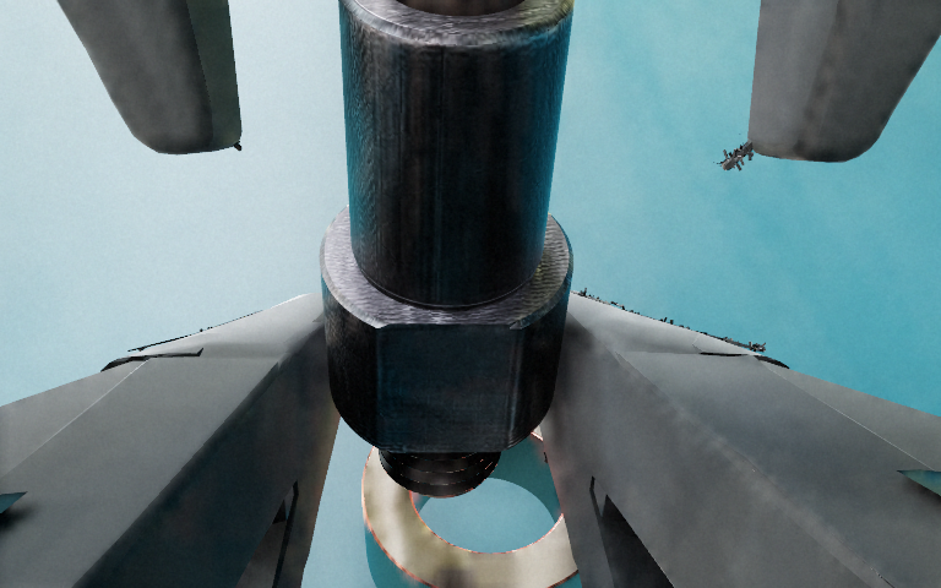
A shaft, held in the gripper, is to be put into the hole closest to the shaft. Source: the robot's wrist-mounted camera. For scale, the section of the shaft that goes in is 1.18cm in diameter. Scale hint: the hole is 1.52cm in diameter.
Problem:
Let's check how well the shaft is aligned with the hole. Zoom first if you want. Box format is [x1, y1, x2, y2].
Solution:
[90, 18, 660, 588]
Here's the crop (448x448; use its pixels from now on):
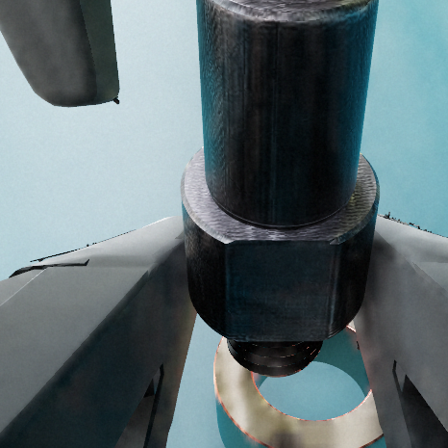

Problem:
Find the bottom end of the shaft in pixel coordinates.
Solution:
[272, 343]

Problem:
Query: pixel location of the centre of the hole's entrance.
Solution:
[313, 365]

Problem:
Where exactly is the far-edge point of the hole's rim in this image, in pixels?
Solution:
[314, 316]

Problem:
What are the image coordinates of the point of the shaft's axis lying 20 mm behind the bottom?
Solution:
[277, 227]

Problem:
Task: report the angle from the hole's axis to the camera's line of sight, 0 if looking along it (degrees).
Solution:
35

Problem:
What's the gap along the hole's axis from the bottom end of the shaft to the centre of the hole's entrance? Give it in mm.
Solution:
2.2 mm

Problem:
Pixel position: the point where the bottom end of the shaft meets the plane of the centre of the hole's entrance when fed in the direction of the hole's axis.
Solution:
[272, 353]

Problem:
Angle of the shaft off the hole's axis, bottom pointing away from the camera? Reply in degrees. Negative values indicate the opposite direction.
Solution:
-1

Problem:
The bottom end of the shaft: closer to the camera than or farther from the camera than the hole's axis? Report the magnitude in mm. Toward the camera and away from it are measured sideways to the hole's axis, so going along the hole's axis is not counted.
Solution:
1.5 mm farther

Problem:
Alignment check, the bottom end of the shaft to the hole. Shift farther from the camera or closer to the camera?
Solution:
closer

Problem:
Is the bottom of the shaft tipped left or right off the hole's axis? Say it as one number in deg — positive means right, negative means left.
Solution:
-1
